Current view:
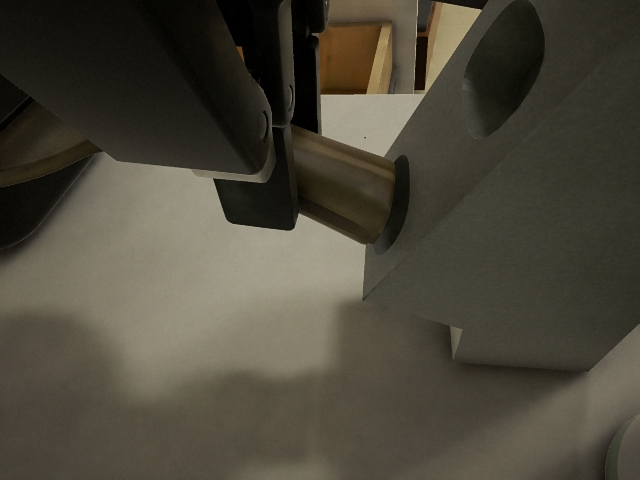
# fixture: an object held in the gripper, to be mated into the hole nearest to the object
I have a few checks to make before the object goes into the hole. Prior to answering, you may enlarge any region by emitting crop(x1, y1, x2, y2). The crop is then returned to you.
crop(280, 120, 460, 300)
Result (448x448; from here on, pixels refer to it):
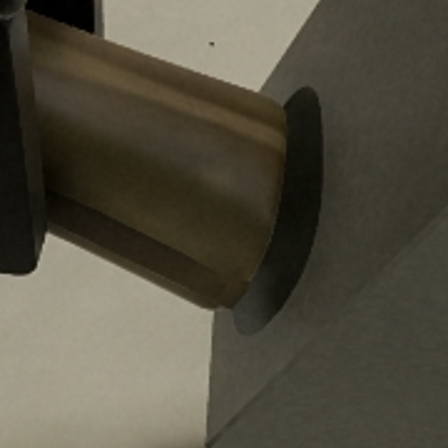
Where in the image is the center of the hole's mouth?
[274, 209]
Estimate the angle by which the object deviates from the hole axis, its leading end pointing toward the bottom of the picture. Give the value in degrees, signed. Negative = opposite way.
4
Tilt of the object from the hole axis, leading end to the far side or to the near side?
Near side
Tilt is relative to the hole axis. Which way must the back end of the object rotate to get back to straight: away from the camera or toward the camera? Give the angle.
Toward the camera, 2°
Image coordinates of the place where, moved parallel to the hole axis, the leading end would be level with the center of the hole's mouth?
[281, 217]
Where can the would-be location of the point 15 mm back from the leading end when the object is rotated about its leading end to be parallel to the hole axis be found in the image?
[151, 173]
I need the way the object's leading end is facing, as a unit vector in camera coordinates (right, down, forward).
[0.92, 0.35, 0.18]
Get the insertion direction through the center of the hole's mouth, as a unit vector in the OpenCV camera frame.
[0.93, 0.29, 0.21]
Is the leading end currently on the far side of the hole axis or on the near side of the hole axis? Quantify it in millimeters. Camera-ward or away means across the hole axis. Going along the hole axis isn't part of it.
4.0 mm to the near side
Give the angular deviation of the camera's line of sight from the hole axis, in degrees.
70
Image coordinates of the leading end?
[253, 208]
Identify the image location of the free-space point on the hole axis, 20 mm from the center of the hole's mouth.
[142, 164]
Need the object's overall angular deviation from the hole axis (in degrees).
4
